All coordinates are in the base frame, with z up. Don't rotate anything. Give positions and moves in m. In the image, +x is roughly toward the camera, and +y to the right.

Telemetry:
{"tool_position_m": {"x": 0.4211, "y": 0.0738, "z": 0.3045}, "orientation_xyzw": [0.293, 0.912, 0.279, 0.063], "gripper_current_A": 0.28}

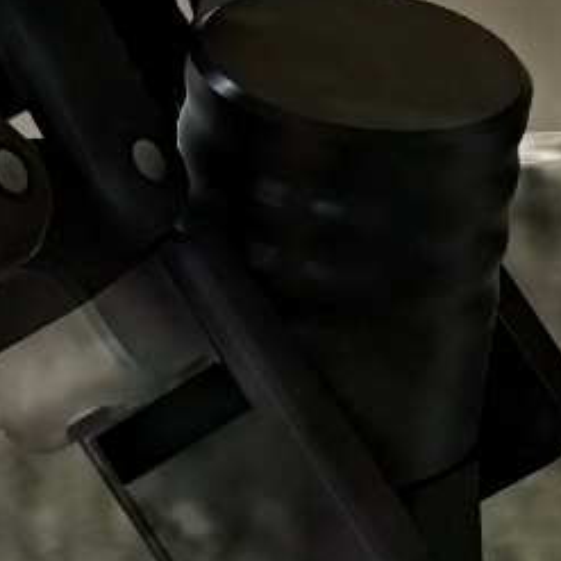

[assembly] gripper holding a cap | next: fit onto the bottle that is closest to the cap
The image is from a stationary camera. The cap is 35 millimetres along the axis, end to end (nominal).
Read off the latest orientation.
[0.293, 0.912, 0.279, 0.063]
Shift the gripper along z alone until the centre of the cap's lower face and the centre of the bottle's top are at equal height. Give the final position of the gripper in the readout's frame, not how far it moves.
{"x": 0.4211, "y": 0.0738, "z": 0.2988}
